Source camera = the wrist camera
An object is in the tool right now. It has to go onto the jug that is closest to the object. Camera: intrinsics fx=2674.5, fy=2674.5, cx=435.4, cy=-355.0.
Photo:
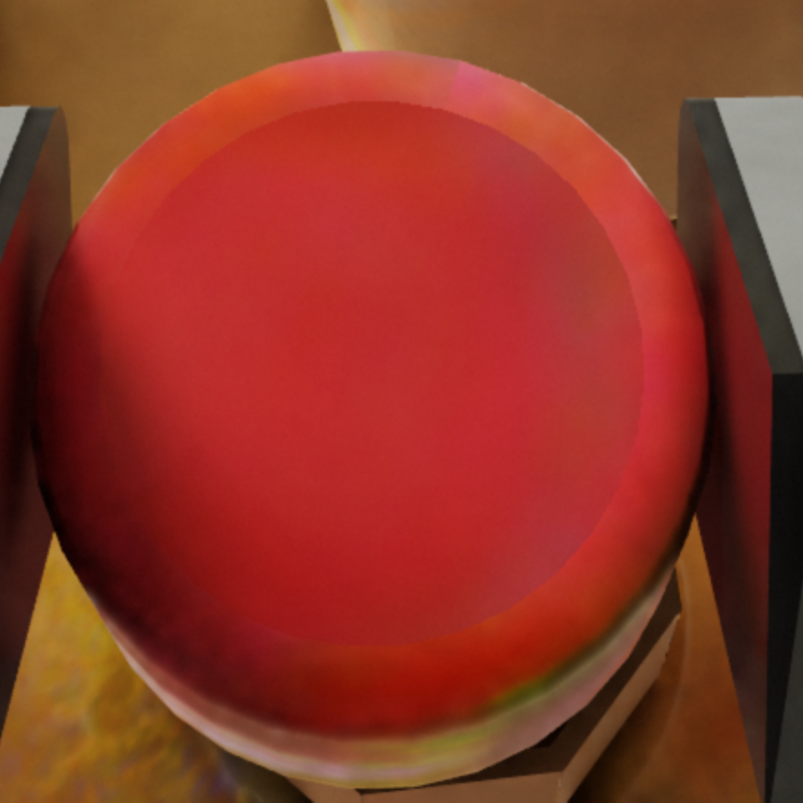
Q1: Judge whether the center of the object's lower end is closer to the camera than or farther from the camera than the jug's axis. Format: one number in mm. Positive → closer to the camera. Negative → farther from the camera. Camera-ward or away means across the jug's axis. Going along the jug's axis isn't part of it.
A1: -2

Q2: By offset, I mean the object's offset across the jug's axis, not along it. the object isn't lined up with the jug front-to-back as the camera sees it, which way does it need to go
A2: forward, toward the camera

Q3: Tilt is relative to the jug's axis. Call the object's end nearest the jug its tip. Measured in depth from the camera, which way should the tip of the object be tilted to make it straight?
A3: Toward the camera

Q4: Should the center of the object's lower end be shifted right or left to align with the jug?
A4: Right

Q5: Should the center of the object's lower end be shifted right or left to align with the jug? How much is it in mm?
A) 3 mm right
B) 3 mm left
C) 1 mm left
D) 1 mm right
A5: A

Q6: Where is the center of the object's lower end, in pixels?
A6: (378, 459)

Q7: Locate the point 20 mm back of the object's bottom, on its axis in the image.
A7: (373, 369)

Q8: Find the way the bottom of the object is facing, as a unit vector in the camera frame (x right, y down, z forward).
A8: [-0.01, 0.50, 0.87]

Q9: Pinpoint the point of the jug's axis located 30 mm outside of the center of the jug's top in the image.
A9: (437, 369)

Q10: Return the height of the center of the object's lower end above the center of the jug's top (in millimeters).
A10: 8 mm

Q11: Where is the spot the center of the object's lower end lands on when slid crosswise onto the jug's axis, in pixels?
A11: (436, 497)

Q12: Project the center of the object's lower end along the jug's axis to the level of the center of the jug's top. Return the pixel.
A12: (380, 498)

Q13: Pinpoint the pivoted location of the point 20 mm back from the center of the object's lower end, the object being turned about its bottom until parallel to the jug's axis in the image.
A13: (371, 341)
